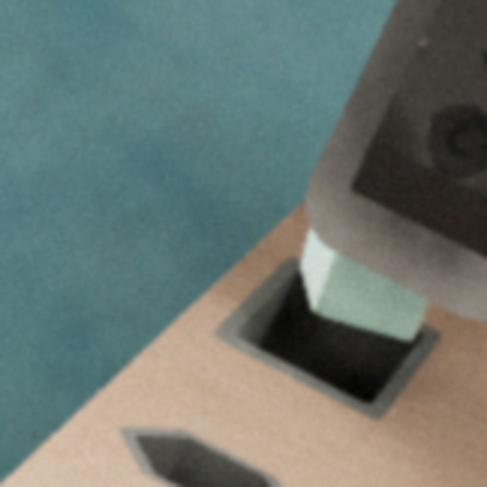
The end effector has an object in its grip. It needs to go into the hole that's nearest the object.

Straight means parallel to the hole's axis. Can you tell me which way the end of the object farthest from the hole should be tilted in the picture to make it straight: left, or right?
Right
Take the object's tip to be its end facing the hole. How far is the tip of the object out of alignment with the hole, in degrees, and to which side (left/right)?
9 degrees, right
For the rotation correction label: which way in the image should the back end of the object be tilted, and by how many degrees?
Right, 9°
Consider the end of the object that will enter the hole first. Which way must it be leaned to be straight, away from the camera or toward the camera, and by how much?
Away from the camera, 4°
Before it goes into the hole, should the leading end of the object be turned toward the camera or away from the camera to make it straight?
away
